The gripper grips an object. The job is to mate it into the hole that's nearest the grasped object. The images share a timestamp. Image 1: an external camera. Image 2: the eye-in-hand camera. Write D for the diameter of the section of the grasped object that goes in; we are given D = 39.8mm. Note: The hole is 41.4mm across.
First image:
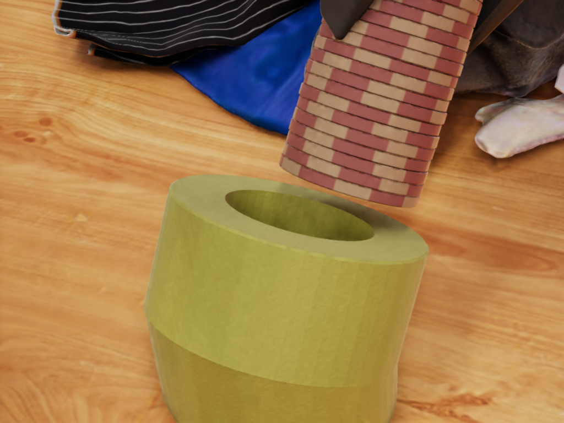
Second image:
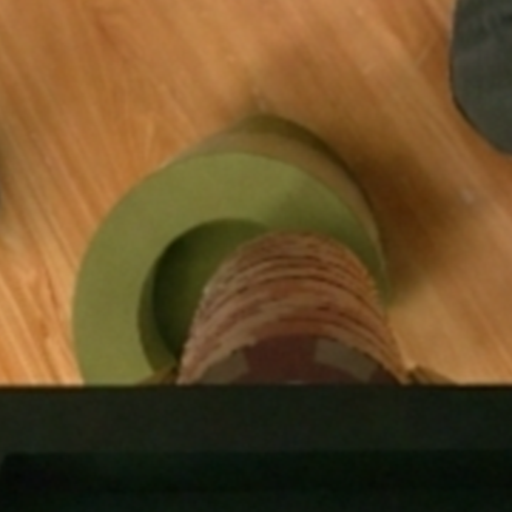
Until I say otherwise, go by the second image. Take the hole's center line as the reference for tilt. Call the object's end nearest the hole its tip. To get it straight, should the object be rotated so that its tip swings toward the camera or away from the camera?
Toward the camera

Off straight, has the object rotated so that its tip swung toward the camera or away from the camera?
Away from the camera

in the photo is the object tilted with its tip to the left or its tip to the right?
left

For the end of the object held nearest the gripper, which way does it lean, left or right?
right

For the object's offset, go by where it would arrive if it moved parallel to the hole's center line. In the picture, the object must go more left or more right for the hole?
More left

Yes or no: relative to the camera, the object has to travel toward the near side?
No
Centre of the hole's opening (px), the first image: [300, 214]
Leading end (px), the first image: [347, 184]
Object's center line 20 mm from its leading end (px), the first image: [369, 114]
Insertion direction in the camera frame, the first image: [-0.23, 0.94, 0.23]
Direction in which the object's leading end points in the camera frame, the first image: [-0.28, 0.94, 0.17]
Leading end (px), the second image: [290, 326]
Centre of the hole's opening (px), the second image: [229, 314]
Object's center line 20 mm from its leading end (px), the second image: [290, 361]
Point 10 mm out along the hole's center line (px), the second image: [222, 330]
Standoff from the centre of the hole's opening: 9 mm
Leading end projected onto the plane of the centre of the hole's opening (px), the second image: [293, 312]
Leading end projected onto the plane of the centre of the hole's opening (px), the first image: [339, 215]
